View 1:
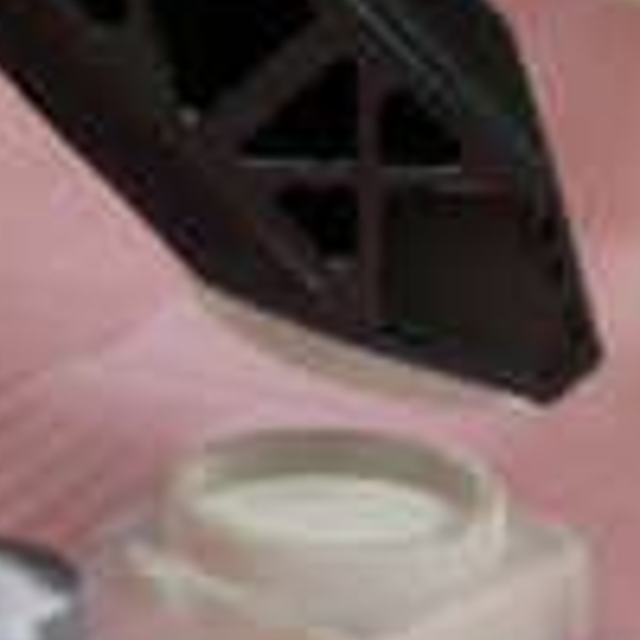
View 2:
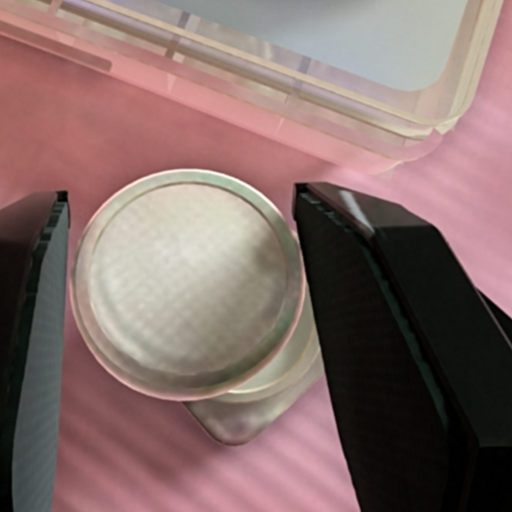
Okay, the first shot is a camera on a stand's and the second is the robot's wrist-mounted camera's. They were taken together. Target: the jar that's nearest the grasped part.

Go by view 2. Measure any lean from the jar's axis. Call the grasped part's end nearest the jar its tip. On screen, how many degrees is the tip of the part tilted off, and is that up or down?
12.8°, down
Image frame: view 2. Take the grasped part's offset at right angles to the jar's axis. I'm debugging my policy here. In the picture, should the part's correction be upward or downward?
Downward
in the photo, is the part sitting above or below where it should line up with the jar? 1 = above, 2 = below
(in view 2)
1
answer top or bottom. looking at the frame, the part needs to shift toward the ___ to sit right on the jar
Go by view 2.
bottom
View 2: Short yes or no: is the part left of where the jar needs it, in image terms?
Yes
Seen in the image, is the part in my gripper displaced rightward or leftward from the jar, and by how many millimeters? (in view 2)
Leftward, 8.0 mm
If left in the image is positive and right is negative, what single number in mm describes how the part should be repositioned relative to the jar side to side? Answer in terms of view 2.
-8.0 mm
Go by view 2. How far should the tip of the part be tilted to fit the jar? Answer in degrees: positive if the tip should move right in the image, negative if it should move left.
+3.6°
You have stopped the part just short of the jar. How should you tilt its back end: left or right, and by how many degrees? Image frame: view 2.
Left, 3.6°
